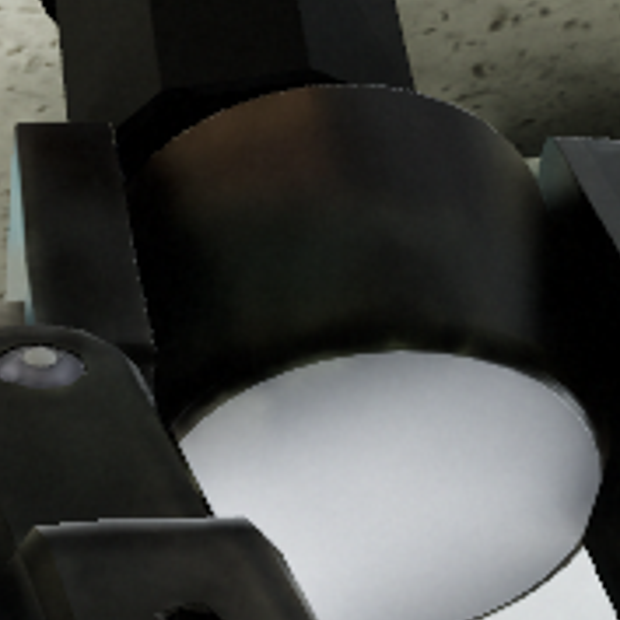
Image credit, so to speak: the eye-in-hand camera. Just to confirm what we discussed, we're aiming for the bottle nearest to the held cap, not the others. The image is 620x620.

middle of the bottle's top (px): [249, 180]
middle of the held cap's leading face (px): [321, 249]
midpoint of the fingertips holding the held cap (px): [310, 245]
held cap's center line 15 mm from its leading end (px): [349, 398]
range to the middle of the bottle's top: 17.4 cm
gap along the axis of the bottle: 5.8 mm
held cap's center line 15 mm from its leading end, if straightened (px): [353, 424]
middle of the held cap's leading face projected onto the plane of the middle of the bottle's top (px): [310, 186]
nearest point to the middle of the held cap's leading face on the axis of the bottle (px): [260, 242]
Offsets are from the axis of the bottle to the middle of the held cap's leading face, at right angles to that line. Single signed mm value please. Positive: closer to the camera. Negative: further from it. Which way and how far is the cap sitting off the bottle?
-2.3
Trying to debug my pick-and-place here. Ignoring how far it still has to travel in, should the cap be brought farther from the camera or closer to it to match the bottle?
Closer
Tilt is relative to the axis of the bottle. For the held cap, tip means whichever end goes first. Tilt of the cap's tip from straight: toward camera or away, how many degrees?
Away, 13°
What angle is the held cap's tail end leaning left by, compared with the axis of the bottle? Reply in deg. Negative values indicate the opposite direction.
0
